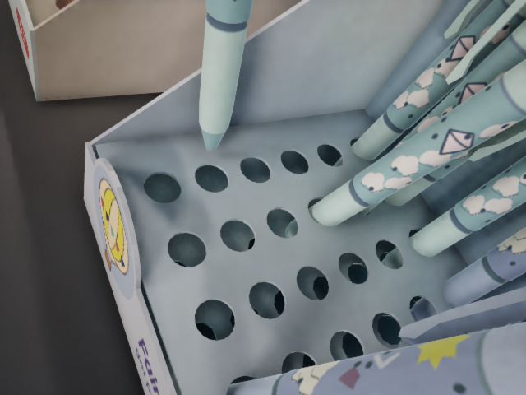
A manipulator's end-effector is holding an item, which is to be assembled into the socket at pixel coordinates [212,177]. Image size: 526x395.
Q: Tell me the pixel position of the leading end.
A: [210, 151]

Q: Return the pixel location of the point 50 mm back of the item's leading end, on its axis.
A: [227, 19]

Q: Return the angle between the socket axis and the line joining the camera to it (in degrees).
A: 38 deg

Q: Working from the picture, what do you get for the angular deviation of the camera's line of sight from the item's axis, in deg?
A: 40 deg

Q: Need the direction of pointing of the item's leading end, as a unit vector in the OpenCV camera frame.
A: [-0.18, 0.56, 0.81]

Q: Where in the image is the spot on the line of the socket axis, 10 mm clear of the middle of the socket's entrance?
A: [219, 159]

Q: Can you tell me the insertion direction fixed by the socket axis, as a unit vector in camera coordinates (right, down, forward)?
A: [-0.33, 0.54, 0.78]

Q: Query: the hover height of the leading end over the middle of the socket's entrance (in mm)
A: 3.5 mm

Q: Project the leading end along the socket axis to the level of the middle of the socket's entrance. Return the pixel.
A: [208, 157]

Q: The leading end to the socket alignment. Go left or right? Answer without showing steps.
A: right

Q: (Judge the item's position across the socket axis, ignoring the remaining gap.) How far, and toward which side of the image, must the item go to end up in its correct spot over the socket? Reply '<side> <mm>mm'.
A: right 3.7mm

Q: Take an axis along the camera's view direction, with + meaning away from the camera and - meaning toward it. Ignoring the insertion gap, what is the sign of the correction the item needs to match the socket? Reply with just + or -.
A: -

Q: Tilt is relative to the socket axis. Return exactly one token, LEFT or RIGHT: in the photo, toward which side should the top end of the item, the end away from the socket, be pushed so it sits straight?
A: RIGHT

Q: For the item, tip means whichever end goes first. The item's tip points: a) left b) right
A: b

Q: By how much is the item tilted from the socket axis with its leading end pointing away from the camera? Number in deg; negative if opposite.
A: 2
